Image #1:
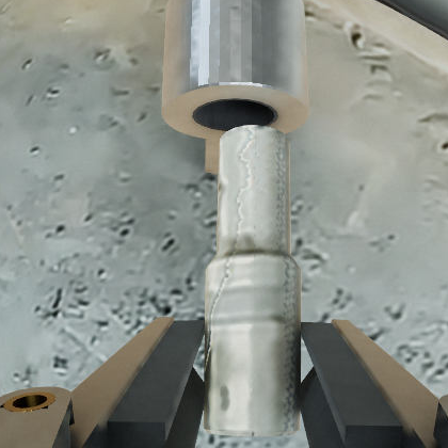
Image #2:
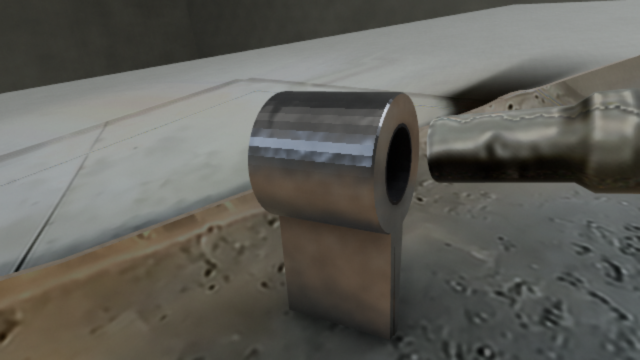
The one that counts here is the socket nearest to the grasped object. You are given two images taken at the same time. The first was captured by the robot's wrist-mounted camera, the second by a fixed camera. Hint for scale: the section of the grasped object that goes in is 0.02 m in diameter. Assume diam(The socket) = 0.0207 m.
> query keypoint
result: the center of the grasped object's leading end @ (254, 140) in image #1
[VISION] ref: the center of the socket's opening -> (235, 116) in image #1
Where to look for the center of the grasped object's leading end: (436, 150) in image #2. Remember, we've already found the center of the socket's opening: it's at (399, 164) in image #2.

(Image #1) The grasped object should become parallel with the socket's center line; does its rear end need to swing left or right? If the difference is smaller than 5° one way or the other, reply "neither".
neither
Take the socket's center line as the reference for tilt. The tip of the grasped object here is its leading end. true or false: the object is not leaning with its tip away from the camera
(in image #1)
false
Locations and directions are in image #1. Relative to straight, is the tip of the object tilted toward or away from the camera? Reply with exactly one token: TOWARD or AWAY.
AWAY
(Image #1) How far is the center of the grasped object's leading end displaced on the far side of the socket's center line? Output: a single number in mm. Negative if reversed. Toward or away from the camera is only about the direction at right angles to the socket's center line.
-3.1
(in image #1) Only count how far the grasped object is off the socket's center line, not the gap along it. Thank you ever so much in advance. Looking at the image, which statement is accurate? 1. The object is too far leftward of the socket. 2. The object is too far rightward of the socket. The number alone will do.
2
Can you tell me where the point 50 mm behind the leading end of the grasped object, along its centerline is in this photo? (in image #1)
(253, 327)
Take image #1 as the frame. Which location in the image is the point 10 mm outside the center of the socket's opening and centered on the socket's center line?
(235, 149)
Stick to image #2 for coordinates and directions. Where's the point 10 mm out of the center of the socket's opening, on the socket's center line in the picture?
(436, 167)
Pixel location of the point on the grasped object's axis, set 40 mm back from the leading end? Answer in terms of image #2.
(616, 142)
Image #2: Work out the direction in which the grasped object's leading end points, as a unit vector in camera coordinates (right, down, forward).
[-0.85, 0.00, 0.52]
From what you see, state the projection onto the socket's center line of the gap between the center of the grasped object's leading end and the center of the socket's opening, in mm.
8.7 mm
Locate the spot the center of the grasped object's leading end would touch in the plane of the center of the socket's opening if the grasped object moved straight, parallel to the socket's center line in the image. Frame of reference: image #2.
(404, 147)
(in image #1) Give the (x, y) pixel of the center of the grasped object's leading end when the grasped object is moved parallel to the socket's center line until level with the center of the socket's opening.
(254, 111)
